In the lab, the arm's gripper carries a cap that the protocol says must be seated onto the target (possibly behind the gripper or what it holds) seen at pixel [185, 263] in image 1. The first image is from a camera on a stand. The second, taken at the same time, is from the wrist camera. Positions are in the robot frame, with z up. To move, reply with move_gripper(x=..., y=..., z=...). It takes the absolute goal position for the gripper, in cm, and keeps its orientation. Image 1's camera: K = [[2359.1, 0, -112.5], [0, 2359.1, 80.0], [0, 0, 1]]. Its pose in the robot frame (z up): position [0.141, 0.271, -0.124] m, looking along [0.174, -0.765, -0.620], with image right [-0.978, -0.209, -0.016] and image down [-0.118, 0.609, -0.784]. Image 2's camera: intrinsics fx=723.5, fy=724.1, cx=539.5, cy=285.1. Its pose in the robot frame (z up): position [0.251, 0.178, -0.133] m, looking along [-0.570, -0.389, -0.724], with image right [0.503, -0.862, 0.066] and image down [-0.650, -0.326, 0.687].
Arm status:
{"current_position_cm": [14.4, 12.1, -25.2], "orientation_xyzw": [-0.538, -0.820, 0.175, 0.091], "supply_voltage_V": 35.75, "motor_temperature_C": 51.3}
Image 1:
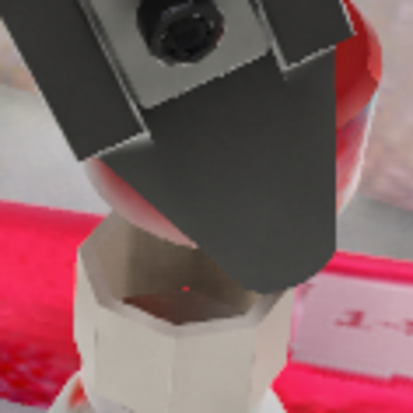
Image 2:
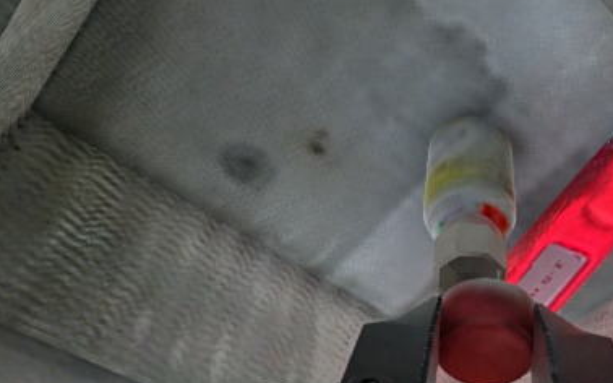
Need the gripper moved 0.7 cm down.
move_gripper(x=14.4, y=12.1, z=-25.9)
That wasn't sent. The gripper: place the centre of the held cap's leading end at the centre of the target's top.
move_gripper(x=14.6, y=12.7, z=-25.9)
